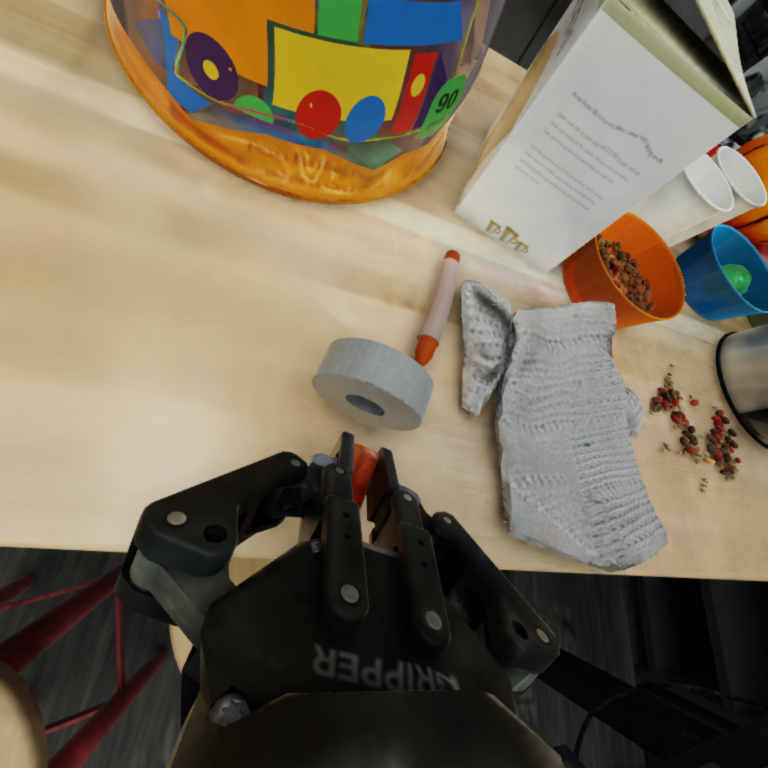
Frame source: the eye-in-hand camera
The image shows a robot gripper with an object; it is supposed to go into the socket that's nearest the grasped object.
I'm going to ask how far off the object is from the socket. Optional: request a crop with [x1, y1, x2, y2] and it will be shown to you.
[310, 390, 440, 520]
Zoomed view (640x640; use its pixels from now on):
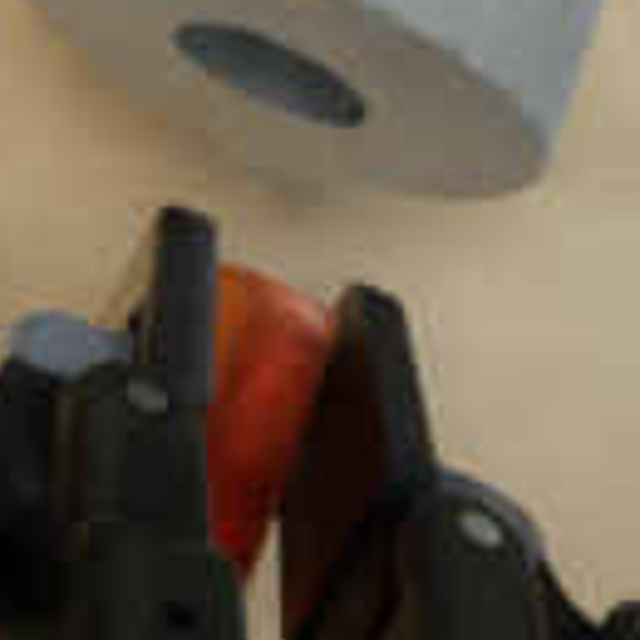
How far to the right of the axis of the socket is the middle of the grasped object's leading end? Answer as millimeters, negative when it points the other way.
8.5
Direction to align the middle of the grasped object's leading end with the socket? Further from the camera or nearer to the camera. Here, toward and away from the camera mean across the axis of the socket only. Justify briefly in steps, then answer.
Leading end at [266, 294], socket at [273, 76]
Gap along the axis ≈ 20.8 mm
Pushed straight in, it lands at [332, 130]
Its miss has a component of 27.2 px further from the camera
Scale that way ≈ 2.66 px/mm
Offset = 27.2 / 2.66 = 10.2 mm
So: nearer
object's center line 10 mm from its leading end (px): [235, 379]
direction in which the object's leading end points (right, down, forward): [0.33, -0.86, 0.39]
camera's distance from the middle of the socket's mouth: 18.2 cm
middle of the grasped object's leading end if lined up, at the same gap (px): [201, 247]
